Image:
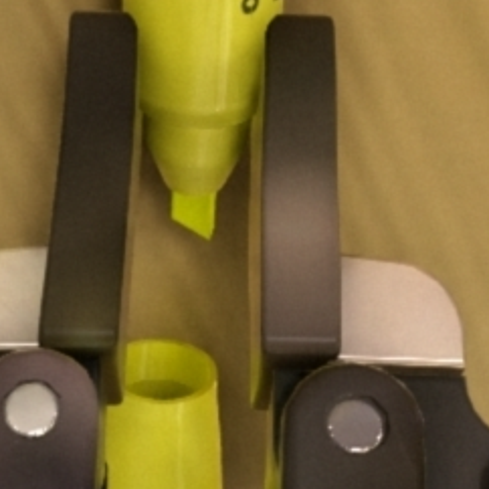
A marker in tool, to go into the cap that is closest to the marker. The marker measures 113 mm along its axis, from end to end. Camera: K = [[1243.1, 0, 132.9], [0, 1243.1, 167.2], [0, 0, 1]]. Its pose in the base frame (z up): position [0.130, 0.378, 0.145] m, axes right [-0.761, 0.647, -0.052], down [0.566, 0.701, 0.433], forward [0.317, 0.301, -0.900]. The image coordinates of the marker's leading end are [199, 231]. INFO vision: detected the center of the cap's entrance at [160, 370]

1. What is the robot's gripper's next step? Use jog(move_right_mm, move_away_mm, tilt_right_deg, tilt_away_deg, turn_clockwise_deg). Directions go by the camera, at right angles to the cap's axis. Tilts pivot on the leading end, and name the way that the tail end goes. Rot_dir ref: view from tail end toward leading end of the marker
jog(-4.0, 3.1, 1, 10, 0)
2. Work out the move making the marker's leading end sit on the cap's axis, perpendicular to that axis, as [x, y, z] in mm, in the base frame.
[3.0, -2.6, -3.1]
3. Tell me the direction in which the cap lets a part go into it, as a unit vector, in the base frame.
[0.67, 0.74, 0.00]
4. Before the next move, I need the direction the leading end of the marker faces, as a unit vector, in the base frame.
[0.65, 0.74, -0.17]
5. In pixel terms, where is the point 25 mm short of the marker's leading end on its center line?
[208, 52]
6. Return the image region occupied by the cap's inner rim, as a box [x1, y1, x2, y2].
[110, 342, 210, 400]
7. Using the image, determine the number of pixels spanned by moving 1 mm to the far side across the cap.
4.4
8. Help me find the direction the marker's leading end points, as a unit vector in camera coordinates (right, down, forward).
[-0.01, 0.81, 0.58]
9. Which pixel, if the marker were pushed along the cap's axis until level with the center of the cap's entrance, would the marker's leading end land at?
[190, 385]
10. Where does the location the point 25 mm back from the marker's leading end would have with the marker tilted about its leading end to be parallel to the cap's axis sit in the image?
[211, 35]
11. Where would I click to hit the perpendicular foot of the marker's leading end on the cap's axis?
[167, 217]
